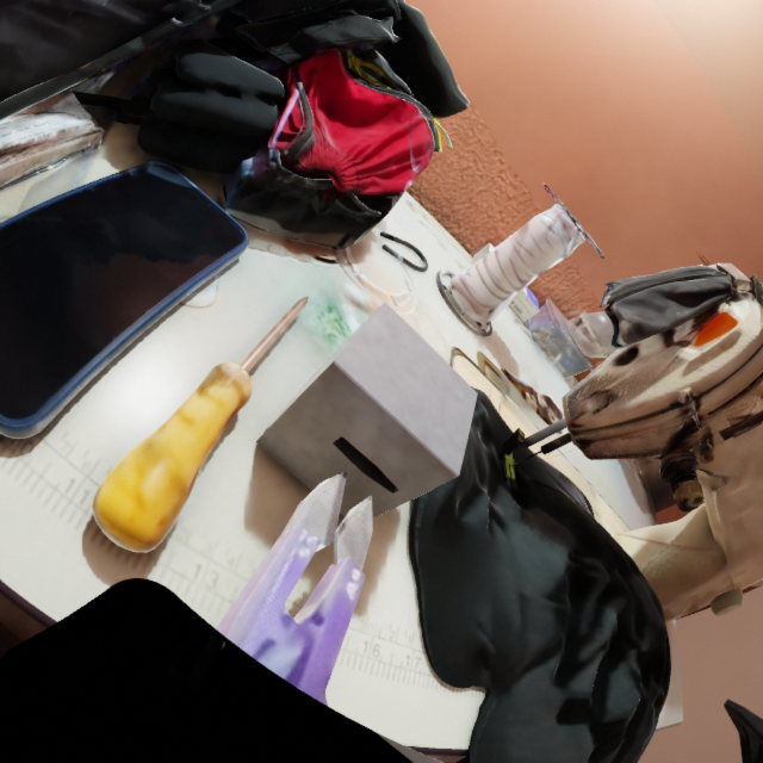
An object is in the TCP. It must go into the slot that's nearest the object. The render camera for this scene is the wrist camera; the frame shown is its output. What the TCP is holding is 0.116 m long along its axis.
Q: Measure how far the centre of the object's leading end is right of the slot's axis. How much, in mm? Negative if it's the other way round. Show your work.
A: Leading end at [358, 484], slot at [366, 467]
Gap along the axis ≈ 9.0 mm
Pushed straight in, it lands at [367, 466]
Its miss has a component of 0.1 px right
Scale that way ≈ 2.74 px/mm
Offset = 0.1 / 2.74 = 0.0 mm
=> 0.0
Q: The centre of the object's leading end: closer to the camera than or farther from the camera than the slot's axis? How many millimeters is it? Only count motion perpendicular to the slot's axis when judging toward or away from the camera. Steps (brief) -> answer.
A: Leading end at [358, 484], slot at [366, 467]
Gap along the axis ≈ 9.0 mm
Pushed straight in, it lands at [367, 466]
Its miss has a component of 0.6 px closer to the camera
Scale that way ≈ 1.78 px/mm
Offset = 0.6 / 1.78 = 0.3 mm
=> 0.3 mm closer
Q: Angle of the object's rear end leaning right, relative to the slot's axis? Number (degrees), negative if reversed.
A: 0
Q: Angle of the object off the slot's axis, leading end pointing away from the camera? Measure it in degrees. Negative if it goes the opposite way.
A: 16
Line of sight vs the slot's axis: 49 degrees
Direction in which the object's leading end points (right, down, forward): [0.21, -0.30, 0.93]
